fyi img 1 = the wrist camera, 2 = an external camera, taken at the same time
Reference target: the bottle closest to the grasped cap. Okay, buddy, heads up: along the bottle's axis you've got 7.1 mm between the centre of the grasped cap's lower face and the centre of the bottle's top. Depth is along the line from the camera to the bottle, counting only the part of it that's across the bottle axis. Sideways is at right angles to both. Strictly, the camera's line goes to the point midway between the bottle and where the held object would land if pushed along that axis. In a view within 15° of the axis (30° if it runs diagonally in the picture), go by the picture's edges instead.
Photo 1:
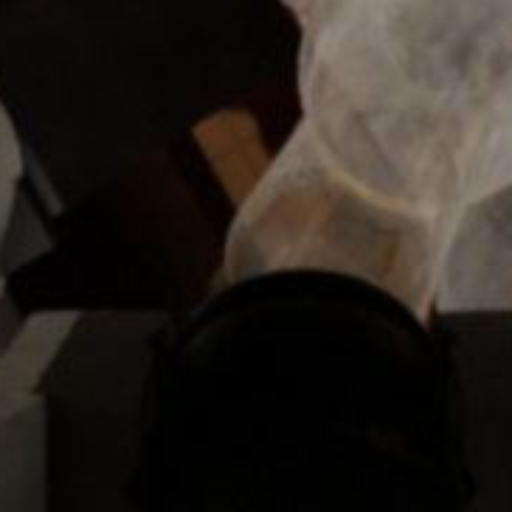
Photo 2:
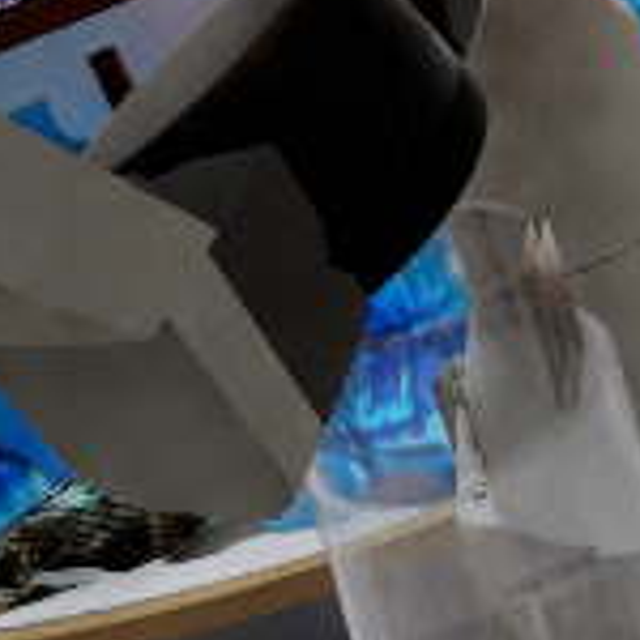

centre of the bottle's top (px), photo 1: [301, 318]
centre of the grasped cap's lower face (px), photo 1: [302, 375]
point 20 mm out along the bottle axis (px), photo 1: [247, 425]
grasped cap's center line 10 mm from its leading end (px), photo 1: [302, 460]
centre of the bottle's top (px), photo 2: [409, 271]
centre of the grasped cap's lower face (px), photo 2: [343, 213]
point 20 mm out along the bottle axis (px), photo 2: [324, 50]
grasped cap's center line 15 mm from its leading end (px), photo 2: [218, 83]
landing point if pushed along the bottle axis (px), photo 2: [372, 287]
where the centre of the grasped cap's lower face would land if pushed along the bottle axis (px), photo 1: [317, 341]
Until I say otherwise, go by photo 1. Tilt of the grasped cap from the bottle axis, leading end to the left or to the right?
left
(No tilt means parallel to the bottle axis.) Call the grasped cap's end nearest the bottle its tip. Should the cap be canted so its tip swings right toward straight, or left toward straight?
Right
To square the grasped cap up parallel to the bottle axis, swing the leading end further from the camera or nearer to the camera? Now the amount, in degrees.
further, 8°
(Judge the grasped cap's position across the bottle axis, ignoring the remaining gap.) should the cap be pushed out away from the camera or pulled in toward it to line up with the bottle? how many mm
pulled in toward the camera, 1.6 mm
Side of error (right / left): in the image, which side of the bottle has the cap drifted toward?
Right
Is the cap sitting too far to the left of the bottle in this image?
No
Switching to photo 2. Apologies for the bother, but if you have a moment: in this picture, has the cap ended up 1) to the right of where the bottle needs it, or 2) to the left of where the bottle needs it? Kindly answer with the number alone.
2
